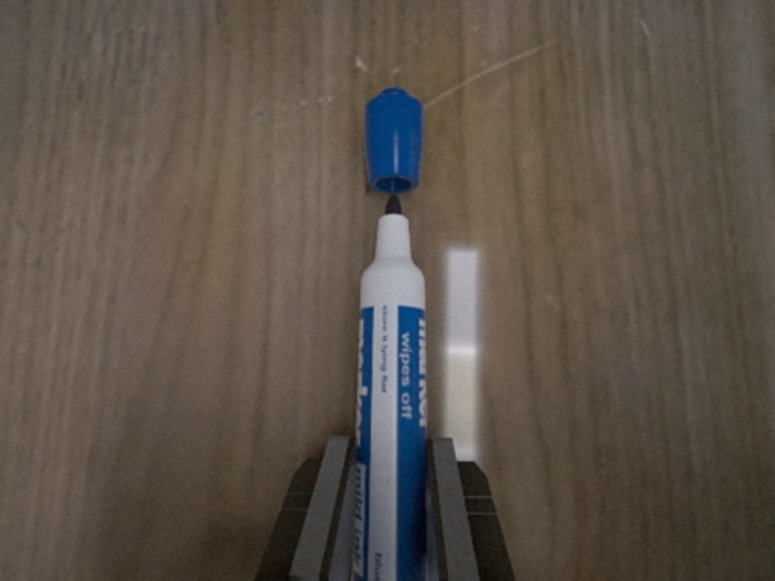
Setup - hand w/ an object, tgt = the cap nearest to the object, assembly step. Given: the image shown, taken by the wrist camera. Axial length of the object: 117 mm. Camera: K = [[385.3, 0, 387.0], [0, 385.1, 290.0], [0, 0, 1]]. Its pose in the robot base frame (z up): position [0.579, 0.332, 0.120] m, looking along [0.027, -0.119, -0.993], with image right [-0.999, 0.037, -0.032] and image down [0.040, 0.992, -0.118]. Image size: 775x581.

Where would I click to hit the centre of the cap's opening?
(393, 184)
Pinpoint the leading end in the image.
(391, 194)
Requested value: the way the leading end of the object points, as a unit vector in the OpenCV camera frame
[0.01, -0.97, 0.24]
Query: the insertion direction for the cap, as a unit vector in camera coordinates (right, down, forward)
[0.01, -0.99, 0.12]
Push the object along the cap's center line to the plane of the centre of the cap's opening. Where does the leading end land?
(391, 187)
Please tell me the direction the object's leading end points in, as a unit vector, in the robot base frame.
[-0.05, -0.99, -0.12]
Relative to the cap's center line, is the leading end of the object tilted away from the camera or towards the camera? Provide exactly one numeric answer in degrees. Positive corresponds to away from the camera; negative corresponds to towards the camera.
7
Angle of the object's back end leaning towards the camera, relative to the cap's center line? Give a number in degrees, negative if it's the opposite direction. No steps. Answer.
7
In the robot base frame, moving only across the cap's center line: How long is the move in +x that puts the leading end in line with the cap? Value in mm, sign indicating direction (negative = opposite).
-0.5
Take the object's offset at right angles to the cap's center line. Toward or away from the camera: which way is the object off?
Away from the camera
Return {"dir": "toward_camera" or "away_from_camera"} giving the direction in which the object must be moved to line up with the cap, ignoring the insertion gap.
{"dir": "toward_camera"}
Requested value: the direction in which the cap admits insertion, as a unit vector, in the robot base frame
[-0.04, -1.00, 0.00]
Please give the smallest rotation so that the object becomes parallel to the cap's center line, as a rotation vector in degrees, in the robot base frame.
[-7, 0, 0]
